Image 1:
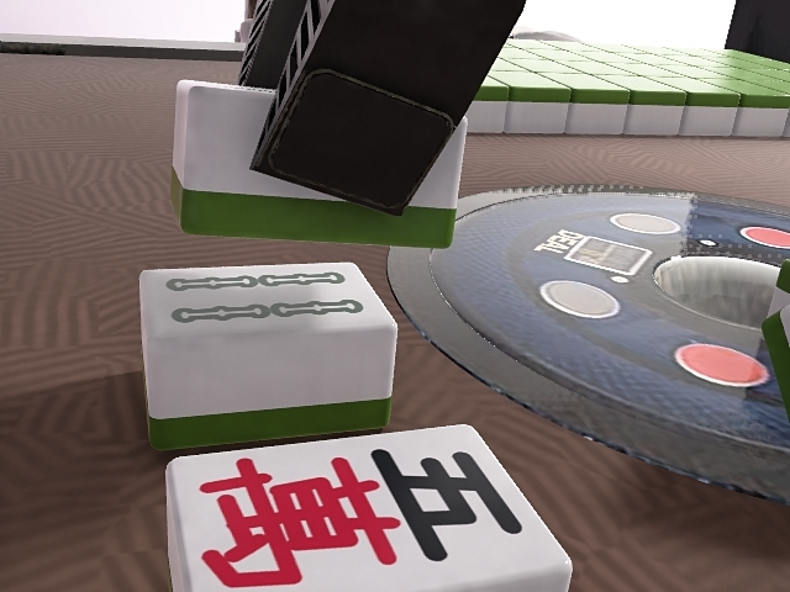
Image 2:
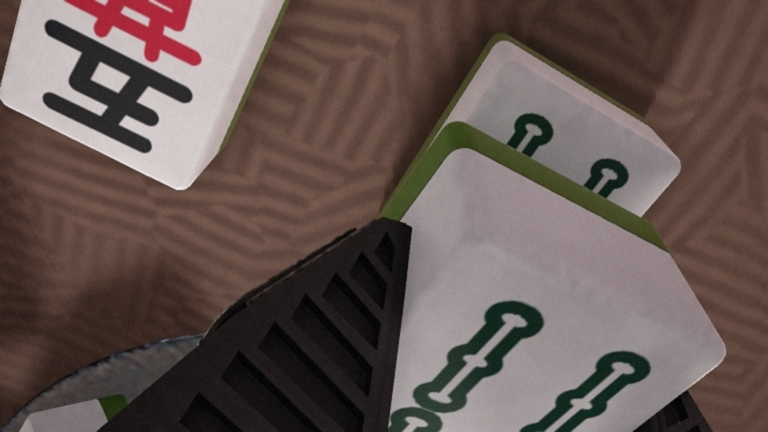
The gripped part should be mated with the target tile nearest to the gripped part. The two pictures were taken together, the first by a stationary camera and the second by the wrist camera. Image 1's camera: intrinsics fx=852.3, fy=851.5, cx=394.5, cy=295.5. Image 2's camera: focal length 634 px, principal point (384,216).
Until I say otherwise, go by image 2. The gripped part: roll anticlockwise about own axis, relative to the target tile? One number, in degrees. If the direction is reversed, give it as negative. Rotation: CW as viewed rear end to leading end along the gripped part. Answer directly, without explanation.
-1.2

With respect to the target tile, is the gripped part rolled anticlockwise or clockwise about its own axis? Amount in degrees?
clockwise, 1.2°

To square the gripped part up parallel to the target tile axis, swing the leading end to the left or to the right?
right

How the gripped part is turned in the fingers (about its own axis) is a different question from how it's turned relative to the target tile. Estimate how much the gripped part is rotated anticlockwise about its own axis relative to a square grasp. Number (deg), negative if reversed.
-0.3

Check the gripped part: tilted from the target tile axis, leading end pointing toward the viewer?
yes

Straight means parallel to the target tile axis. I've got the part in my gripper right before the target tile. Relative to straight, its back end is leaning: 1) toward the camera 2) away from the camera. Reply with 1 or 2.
2

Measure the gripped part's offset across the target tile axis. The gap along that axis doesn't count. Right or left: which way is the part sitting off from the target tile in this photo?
left

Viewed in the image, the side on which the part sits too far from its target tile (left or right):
Left
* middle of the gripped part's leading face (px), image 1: (304,225)
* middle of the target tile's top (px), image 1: (264,294)
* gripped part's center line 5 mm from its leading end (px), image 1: (307,200)
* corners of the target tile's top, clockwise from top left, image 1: (138,267), (356,259), (402,324), (145,340)
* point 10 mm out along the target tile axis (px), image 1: (265,250)
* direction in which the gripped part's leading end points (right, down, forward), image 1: [-0.11, 0.96, 0.24]
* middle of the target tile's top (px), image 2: (513,229)
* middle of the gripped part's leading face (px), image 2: (457,290)
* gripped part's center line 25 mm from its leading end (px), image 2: (480,428)
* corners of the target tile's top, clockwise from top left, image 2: (509,56), (690,166), (517,364), (359,283)
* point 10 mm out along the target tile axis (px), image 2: (520,258)
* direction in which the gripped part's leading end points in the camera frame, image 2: [-0.02, -0.58, 0.81]
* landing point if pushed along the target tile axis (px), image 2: (455,233)
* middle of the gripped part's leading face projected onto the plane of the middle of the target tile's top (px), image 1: (301,309)

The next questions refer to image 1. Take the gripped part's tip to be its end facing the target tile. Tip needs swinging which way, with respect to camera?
Away from the camera.

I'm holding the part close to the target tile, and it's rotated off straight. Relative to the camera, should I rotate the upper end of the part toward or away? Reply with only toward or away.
toward

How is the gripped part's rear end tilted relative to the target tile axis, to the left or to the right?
right
